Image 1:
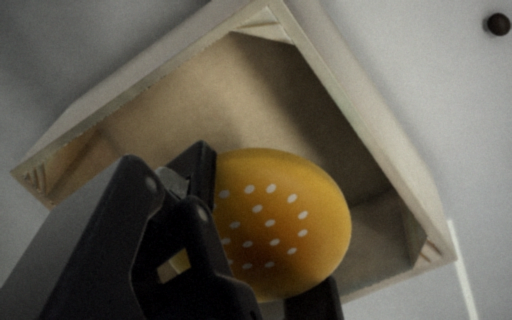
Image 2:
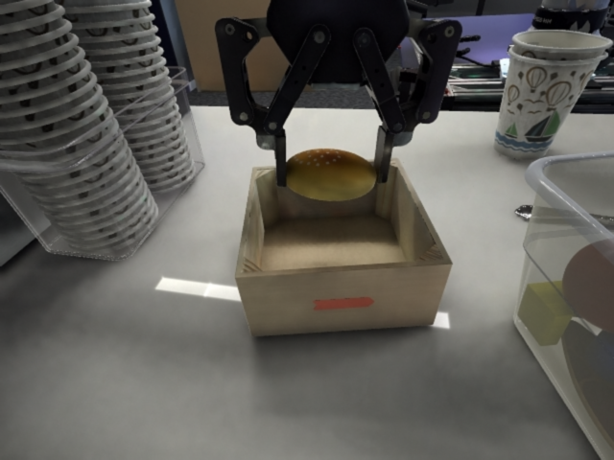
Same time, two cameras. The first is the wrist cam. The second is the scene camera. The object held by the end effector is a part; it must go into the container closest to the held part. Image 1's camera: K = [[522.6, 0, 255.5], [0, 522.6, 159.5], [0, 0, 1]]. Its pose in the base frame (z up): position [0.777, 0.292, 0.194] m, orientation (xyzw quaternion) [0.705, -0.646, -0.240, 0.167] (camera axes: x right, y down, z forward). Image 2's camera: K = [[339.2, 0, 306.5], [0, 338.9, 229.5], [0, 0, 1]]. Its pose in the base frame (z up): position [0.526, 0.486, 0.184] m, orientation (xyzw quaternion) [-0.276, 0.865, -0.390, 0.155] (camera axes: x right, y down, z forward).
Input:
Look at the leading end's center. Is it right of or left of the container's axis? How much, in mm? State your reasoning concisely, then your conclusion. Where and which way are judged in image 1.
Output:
Leading end at (255, 222), container at (231, 216)
Gap along the axis ≈ 14.0 mm
Pushed straight in, it lands at (259, 199)
Its miss has a component of 24.2 px right
Scale that way ≈ 2.5 px/mm
Offset = 24.2 / 2.5 = 9.7 mm
Answer: 9.7 mm right

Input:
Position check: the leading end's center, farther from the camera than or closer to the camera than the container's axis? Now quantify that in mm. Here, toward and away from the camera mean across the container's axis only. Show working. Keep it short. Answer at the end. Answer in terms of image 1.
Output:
Image 1: leading end at (255, 222), container at (231, 216)
Image 2: leading end at (329, 179), container at (332, 206)
Let g be the gap along the axis, d the offset away from image 1's camera, and s the offset to the right in image 1
s ≈ 9.7 mm
In image 1 it looks 0.0 mm out along the axis: 0.65 g + 0.76 d - 0.03 s = 0.0
In image 2 it looks 20.1 mm out along the axis: 0.8 g - 0.39 d + 0.45 s = 20.1
Solving: g = 14.0 mm, d = -11.6 mm
Answer: 11.6 mm closer

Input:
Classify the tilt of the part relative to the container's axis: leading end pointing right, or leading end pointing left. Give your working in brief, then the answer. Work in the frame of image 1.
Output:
Leading end at (255, 222)
10 mm back along its center line: (255, 240)
If it were straight, that would be at (252, 240)
The difference has a component of 3.4 px right
At about 2.81 px/mm, that's 3.4 / 2.81 = 1.2 mm
Its back end leans asin(1.2 / 10) = 7° that way, so its leading end points left
Answer: Left
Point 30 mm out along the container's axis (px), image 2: (332, 171)
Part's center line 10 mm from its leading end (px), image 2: (329, 167)
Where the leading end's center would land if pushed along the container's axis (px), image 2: (329, 194)

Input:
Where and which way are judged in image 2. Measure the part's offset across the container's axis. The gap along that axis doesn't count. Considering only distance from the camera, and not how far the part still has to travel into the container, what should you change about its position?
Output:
Move it closer to the camera
